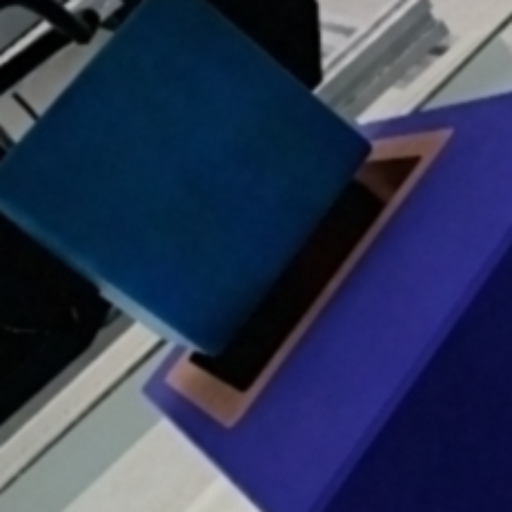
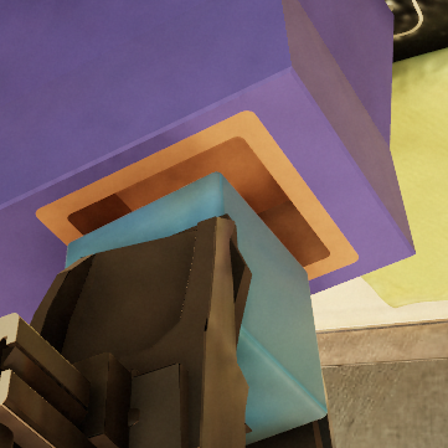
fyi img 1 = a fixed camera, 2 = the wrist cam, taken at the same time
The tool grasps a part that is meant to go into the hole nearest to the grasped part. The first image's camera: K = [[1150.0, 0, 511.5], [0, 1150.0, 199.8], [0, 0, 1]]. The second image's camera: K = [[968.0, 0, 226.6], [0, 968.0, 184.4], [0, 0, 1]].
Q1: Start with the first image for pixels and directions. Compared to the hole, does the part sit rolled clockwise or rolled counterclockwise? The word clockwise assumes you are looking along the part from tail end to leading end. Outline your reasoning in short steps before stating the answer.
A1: Across its leading end, its midline runs from (187, 350) to (337, 154)
Matched to the hole, that would run from (187, 350) to (339, 153)
So it's rolled about 2° counterclockwise
So: Counterclockwise
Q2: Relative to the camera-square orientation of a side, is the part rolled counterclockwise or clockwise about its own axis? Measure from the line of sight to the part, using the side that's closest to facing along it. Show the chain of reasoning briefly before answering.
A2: Across its leading end, its midline runs from (187, 350) to (337, 154)
Square to the camera, that would run from (184, 347) to (342, 154)
So it's rolled about 9° counterclockwise
So: Counterclockwise
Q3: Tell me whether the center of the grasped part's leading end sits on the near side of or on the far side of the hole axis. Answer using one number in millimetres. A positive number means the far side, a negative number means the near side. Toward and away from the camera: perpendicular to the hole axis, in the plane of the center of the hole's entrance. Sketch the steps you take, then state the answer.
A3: The first image: leading end at (265, 249), hole at (297, 264)
The second image: leading end at (189, 256), hole at (202, 236)
Let g be the gap along the axis, d the offset away from the first image's camera, and s the offset downward in the first image
s ≈ 0.9 mm
In the first image it looks 4.2 mm out along the axis: 0.97 g + 0.23 d = 4.2
In the second image it looks -2.2 mm across the axis (right is positive): 0.93 d - 0.38 s = -2.2
Solving: g = 4.8 mm, d = -2.0 mm
So: -2.0
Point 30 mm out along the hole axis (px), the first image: (98, 108)
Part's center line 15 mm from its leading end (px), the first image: (165, 171)
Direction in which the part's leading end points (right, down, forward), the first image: [0.71, 0.62, 0.34]
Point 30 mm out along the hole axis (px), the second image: (207, 381)
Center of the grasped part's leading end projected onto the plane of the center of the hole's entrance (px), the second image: (189, 236)
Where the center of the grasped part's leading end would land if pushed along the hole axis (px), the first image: (295, 272)
